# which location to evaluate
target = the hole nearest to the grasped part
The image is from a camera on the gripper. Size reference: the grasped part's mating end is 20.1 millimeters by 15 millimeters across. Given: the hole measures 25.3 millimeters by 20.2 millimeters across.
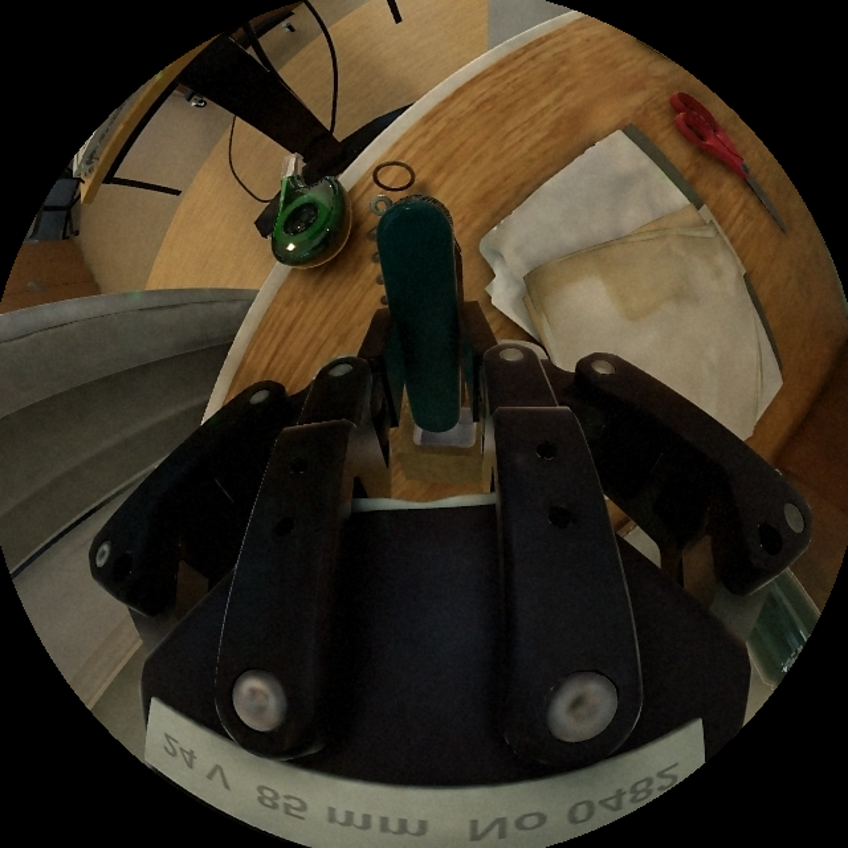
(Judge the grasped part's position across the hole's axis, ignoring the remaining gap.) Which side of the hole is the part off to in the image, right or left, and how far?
Left, 3.0 mm
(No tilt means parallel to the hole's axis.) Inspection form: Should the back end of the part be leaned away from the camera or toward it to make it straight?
The back end should be leaned 2° toward the camera.
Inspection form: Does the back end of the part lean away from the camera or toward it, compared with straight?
The back end leans 2° away from the camera.
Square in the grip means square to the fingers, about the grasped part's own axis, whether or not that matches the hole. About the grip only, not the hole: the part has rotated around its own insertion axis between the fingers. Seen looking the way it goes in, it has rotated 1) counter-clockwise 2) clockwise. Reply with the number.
2
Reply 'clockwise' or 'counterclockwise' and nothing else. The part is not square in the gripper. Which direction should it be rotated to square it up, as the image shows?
counterclockwise
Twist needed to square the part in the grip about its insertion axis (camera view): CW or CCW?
CCW
